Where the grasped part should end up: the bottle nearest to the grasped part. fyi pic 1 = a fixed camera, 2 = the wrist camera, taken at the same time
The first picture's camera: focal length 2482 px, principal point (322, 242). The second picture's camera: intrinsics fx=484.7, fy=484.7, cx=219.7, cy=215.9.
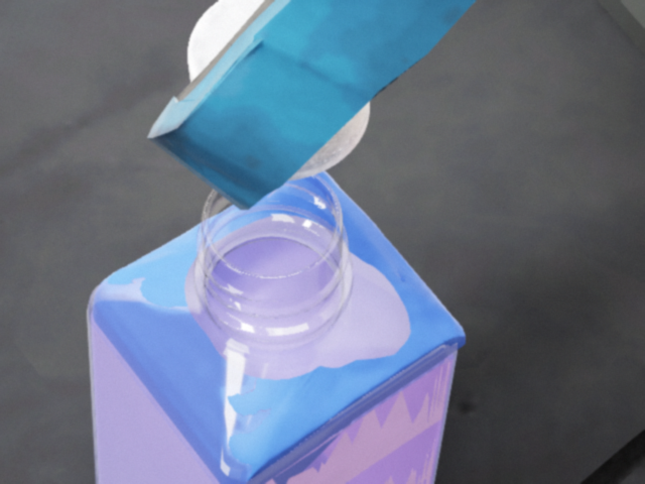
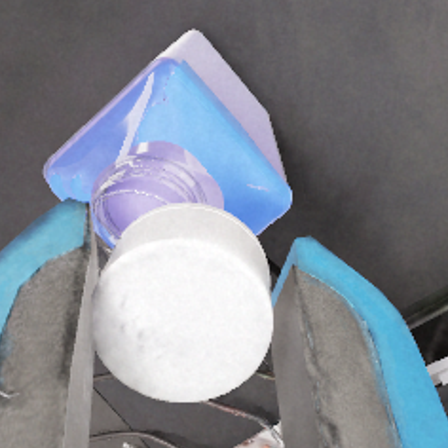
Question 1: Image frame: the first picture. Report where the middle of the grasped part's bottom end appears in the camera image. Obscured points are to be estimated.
(282, 110)
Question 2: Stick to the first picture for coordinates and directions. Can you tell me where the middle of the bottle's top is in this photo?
(272, 217)
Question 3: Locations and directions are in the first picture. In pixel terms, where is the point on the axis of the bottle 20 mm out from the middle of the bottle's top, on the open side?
(275, 168)
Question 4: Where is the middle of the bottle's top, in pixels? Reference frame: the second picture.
(136, 242)
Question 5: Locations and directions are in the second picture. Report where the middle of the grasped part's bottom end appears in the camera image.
(188, 279)
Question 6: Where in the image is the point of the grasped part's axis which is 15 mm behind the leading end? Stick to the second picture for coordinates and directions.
(183, 307)
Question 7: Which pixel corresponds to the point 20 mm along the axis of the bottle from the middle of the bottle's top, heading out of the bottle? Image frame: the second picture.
(122, 279)
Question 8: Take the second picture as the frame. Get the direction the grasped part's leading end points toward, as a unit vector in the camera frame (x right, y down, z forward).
[0.02, -0.31, 0.95]
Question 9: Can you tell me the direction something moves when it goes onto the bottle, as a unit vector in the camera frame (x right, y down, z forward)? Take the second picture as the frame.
[0.03, -0.42, 0.91]
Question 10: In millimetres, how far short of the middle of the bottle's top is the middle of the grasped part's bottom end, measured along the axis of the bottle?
19.3 mm
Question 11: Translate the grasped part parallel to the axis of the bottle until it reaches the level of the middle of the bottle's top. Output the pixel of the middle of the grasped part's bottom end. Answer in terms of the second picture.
(194, 243)
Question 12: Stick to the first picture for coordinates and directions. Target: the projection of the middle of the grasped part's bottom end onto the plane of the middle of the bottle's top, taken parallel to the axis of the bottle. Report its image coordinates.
(279, 159)
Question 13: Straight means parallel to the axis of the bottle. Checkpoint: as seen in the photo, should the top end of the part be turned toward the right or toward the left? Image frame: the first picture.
right
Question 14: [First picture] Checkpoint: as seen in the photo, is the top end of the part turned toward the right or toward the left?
left
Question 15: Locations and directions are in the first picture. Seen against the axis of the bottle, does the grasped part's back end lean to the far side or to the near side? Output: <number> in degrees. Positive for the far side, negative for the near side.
1
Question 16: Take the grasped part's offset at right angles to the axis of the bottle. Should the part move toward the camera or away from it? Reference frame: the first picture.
toward
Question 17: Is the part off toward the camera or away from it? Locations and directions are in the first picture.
away
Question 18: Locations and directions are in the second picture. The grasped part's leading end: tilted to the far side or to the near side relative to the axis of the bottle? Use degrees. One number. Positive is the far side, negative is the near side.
7
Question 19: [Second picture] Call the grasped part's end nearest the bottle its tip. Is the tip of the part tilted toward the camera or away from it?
away
